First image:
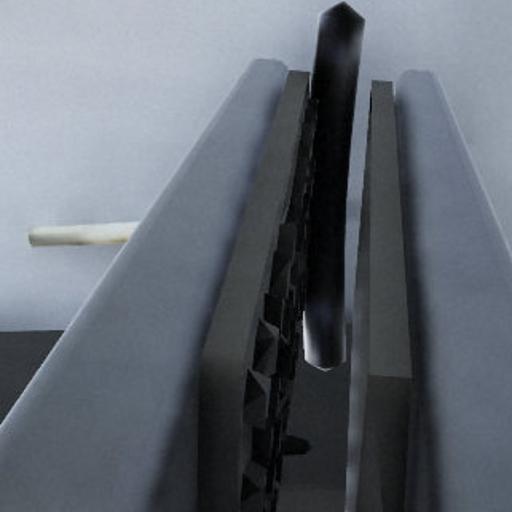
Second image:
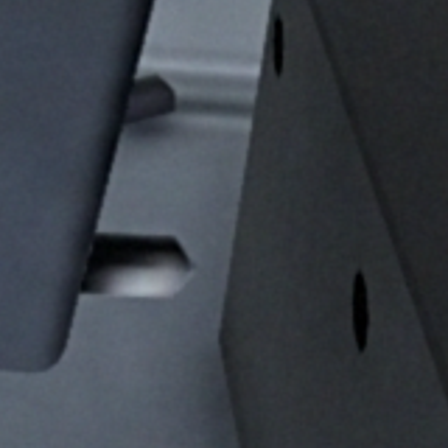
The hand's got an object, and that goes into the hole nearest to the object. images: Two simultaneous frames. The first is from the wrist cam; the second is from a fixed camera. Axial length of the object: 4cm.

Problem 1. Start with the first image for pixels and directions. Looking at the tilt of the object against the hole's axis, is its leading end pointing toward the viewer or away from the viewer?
Away
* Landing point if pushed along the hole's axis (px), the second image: [350, 275]

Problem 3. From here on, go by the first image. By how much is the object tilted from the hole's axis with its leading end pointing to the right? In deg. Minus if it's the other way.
-1.0

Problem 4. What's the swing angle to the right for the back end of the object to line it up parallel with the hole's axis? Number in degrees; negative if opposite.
-1.0
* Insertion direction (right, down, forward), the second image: [0.93, 0.09, 0.35]
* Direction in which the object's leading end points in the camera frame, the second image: [0.93, 0.13, 0.35]
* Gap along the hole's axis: 9 mm
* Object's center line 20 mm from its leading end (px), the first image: [331, 199]
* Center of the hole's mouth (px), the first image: [285, 445]

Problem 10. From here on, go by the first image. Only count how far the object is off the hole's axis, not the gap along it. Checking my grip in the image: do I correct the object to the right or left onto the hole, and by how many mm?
Left, 4 mm

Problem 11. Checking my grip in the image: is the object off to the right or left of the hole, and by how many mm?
Right, 4 mm
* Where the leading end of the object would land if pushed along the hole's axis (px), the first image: [322, 444]
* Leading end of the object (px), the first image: [324, 371]
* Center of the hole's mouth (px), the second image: [360, 311]
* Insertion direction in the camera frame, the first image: [-0.03, 0.95, 0.30]
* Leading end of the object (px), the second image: [198, 269]
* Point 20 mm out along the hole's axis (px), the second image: [12, 298]
